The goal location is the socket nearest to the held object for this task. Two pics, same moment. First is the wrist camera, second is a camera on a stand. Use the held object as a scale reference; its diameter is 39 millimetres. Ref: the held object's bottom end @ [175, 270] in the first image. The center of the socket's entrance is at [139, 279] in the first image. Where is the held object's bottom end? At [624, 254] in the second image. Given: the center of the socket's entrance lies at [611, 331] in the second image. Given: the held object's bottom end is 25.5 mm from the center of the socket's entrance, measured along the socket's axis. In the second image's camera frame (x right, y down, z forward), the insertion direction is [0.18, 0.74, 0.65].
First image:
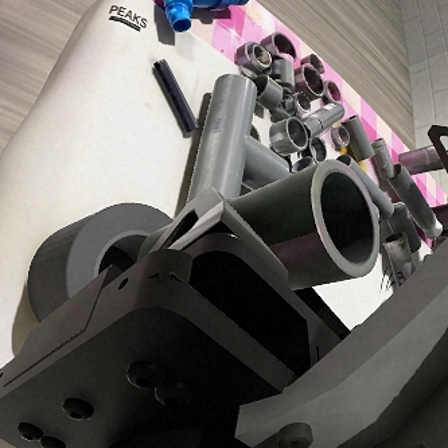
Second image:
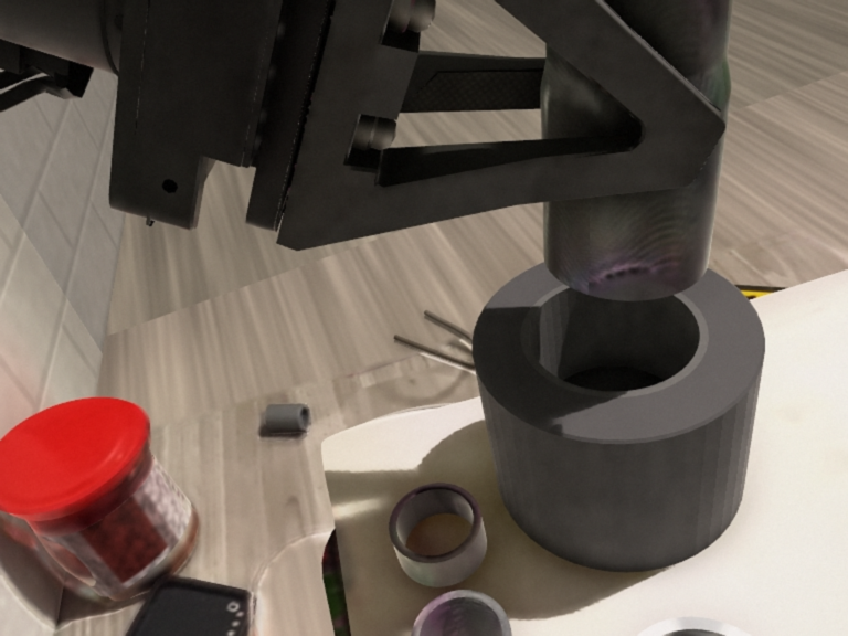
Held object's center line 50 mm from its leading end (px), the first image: [257, 245]
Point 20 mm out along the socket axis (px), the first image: [163, 276]
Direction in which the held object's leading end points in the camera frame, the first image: [-0.53, 0.19, 0.83]
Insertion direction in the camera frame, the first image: [-0.54, 0.11, 0.83]
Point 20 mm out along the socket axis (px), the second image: [609, 272]
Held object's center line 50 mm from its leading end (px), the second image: [634, 49]
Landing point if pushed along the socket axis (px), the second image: [625, 331]
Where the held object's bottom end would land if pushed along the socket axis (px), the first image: [144, 275]
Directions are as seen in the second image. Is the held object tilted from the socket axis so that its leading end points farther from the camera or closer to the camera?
Closer
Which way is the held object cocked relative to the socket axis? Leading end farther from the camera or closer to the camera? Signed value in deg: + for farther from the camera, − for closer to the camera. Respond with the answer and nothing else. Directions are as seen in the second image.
-3.9
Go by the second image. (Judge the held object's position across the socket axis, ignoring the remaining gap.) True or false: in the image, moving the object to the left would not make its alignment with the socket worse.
True
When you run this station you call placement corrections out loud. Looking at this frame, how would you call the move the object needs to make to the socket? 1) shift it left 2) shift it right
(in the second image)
1
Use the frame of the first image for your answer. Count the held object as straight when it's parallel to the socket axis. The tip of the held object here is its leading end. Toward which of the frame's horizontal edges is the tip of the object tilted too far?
Toward the bottom edge
